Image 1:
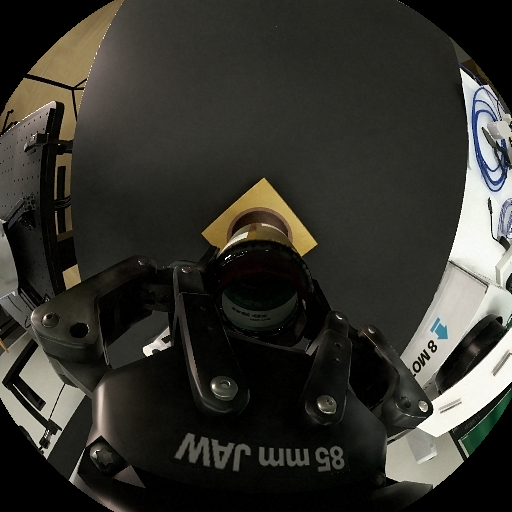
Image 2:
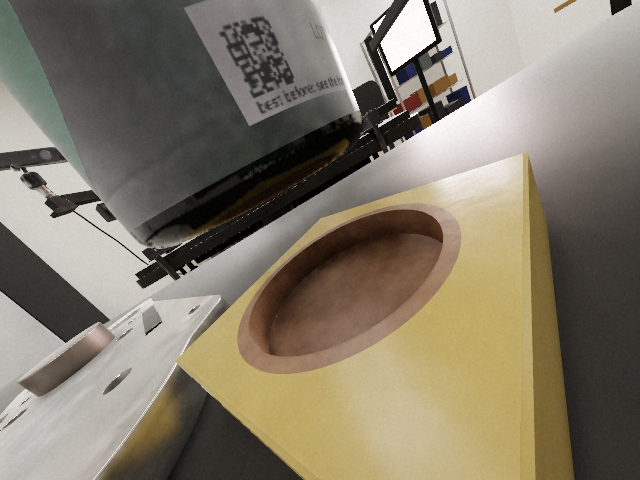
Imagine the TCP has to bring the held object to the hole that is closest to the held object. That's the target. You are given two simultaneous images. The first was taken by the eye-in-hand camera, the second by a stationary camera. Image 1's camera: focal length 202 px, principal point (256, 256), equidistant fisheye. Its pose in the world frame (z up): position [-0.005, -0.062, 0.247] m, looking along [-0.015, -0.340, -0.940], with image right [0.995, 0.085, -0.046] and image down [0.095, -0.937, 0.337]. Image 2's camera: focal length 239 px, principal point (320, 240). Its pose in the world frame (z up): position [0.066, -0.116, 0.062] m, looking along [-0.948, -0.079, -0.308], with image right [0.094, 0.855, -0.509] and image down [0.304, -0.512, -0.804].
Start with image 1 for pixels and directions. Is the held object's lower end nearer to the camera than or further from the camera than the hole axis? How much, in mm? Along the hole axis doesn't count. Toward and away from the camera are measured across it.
further, 5.7 mm

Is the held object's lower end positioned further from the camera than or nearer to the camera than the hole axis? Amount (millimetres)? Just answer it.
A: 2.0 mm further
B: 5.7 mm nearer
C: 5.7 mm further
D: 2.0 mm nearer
C

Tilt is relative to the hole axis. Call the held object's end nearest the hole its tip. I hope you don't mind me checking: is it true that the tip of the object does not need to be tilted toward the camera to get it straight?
No

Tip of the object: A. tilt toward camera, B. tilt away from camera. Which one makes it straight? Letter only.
A
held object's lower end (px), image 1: (259, 254)
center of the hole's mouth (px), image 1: (259, 240)
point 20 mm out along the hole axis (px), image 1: (258, 245)
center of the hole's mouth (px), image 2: (334, 265)
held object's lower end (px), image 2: (264, 191)
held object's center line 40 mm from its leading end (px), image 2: (172, 34)
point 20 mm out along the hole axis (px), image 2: (302, 214)
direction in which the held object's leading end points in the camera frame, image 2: [0.45, 0.83, 0.34]
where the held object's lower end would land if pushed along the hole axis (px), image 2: (320, 276)
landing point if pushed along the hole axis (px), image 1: (260, 245)

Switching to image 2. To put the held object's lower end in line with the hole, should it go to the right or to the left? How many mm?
right, 5.8 mm

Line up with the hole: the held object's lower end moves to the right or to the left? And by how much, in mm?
right, 5.8 mm
